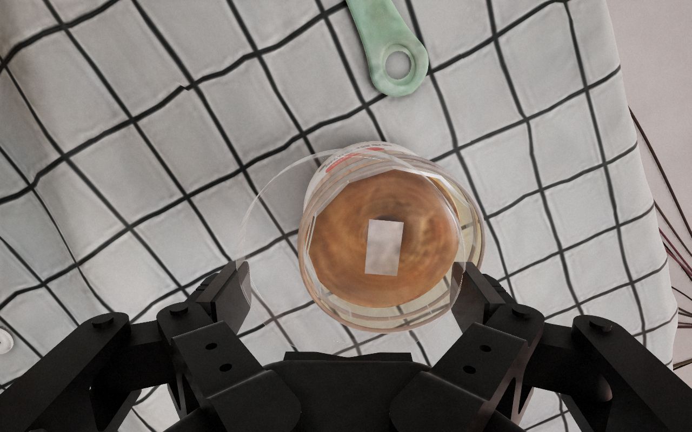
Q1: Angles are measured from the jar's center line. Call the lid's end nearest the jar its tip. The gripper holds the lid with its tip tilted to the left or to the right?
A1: The tip is tilted to the right.
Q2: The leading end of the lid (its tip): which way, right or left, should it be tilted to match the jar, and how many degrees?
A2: Left, 6°
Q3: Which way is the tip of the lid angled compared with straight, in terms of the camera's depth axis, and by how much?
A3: Away from the camera, 3°
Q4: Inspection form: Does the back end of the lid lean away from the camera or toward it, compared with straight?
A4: The back end leans 3° toward the camera.
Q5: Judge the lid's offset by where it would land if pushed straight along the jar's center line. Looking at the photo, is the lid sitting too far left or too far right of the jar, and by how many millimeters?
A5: Too far left, 17 mm
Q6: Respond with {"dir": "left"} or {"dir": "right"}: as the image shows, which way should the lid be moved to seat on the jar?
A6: {"dir": "right"}
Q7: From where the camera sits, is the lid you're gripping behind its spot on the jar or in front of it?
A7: In front
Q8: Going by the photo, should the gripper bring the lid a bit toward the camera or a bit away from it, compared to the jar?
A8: A bit away from the camera, 12 mm.
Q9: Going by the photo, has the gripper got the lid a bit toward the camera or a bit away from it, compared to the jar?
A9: A bit toward the camera, 12 mm.
